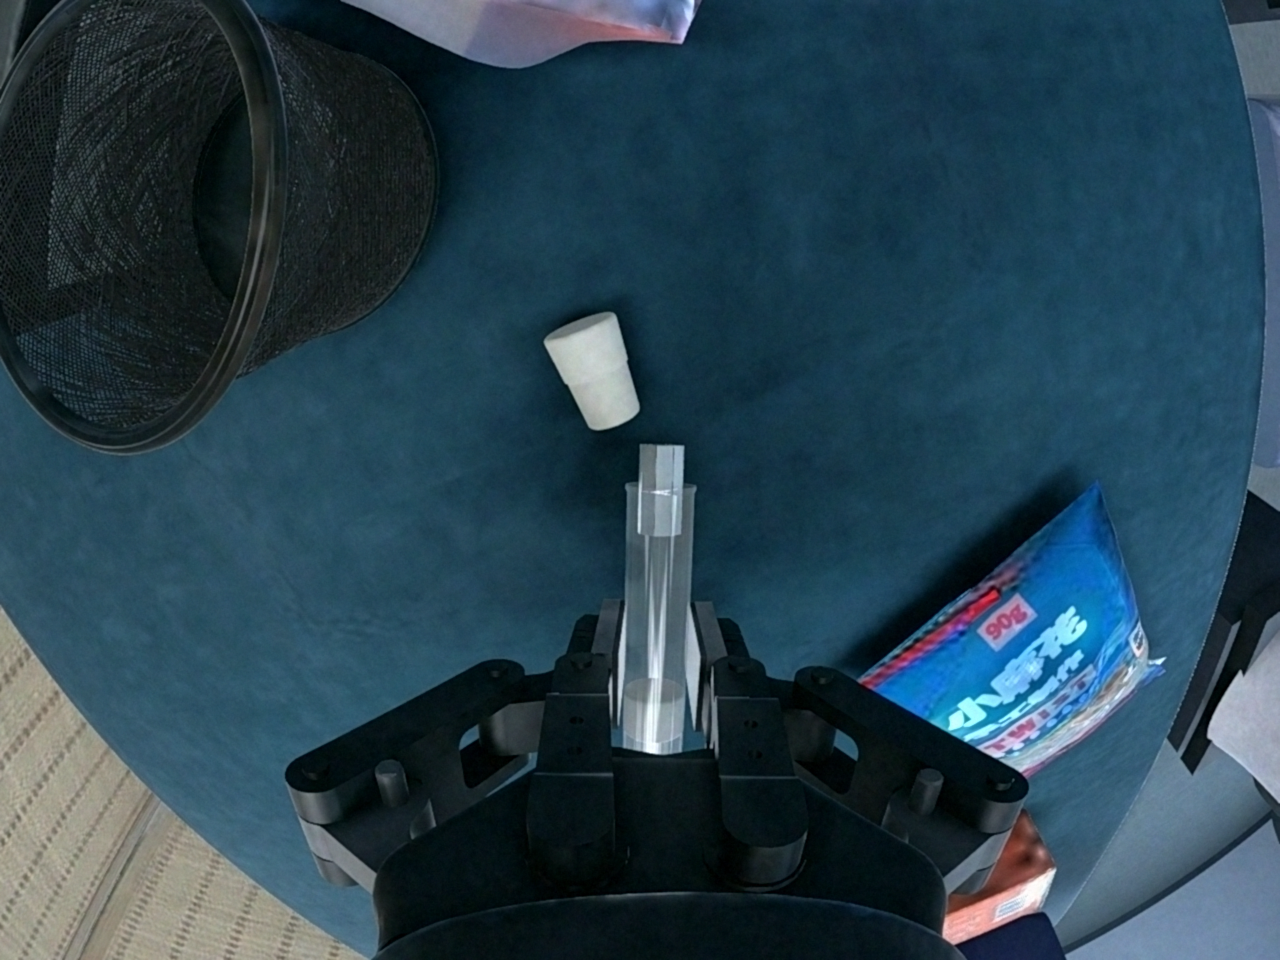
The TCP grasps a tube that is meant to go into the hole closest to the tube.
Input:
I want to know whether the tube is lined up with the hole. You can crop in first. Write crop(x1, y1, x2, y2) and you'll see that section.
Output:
crop(510, 400, 780, 670)
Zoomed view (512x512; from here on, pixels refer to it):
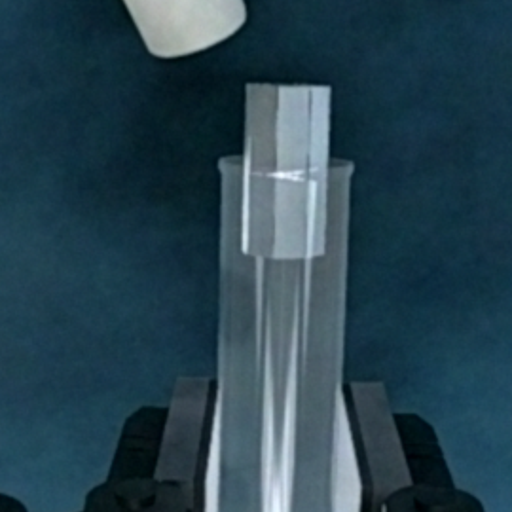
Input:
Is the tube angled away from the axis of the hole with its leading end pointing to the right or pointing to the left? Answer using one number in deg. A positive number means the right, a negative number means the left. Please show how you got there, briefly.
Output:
Leading end at (287, 85)
50 mm back along its center line: (278, 416)
If it were straight, that would be at (382, 348)
The difference has a component of 118.2 px to the left
At about 6.3 px/mm, that's 118.2 / 6.3 = 18.8 mm
Its tail end leans asin(18.8 / 50) = 22° that way, so its leading end points to the right
Answer: +22
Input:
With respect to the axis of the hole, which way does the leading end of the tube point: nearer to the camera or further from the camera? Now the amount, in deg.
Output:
Further, 20 deg
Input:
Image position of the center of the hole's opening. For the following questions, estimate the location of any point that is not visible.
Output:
(198, 33)
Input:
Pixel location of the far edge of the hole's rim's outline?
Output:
(194, 20)
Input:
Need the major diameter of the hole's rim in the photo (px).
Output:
90 px
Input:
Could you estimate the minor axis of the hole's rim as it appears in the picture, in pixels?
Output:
28 px
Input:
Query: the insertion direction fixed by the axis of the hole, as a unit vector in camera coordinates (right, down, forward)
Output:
[-0.33, -0.85, -0.42]
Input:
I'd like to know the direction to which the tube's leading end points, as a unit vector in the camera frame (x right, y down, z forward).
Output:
[0.02, -1.00, -0.09]
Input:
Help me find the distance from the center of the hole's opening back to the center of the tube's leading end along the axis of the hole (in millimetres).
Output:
11.8 mm
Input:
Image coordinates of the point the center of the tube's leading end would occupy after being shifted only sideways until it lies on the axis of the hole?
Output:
(226, 105)
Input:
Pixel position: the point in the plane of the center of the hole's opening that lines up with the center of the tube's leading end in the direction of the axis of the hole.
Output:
(261, 12)
